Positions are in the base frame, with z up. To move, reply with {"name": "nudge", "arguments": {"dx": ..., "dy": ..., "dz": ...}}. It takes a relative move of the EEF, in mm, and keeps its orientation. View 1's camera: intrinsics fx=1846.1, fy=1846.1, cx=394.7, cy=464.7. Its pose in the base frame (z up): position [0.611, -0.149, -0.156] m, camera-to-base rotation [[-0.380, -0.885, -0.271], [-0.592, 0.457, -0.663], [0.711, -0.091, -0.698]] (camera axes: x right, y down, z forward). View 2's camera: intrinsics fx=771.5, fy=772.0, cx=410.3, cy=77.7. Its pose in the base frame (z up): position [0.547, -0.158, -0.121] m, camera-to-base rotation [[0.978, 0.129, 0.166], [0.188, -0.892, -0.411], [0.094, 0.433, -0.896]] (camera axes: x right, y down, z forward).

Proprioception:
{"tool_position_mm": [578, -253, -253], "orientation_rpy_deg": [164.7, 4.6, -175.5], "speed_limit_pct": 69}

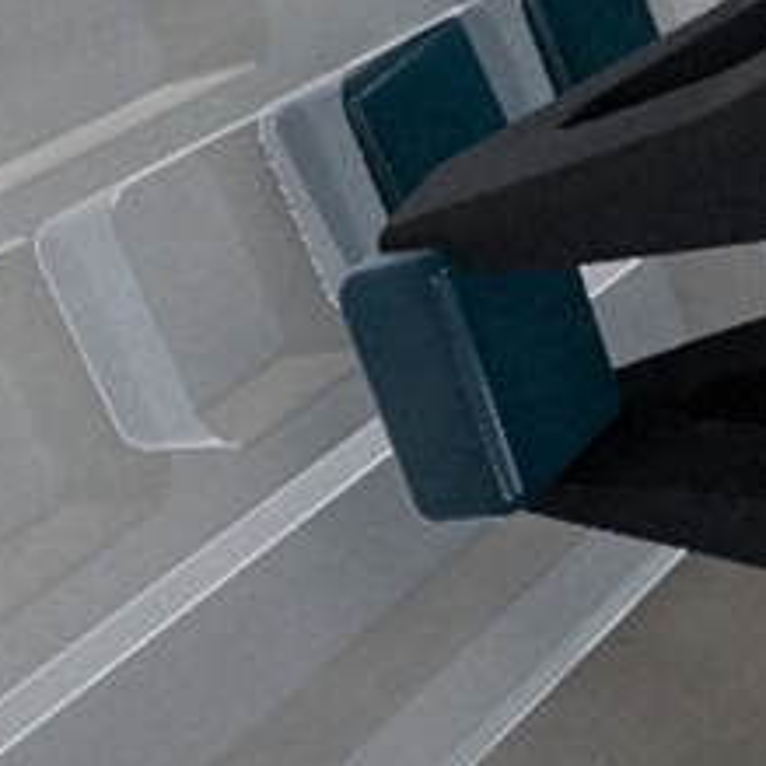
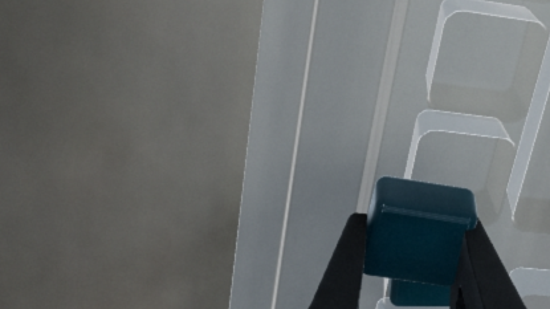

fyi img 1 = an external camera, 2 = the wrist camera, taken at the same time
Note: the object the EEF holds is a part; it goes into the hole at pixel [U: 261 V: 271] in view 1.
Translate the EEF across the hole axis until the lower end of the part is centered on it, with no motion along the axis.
{"name": "nudge", "arguments": {"dx": 11, "dy": 2, "dz": 0}}
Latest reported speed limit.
69%
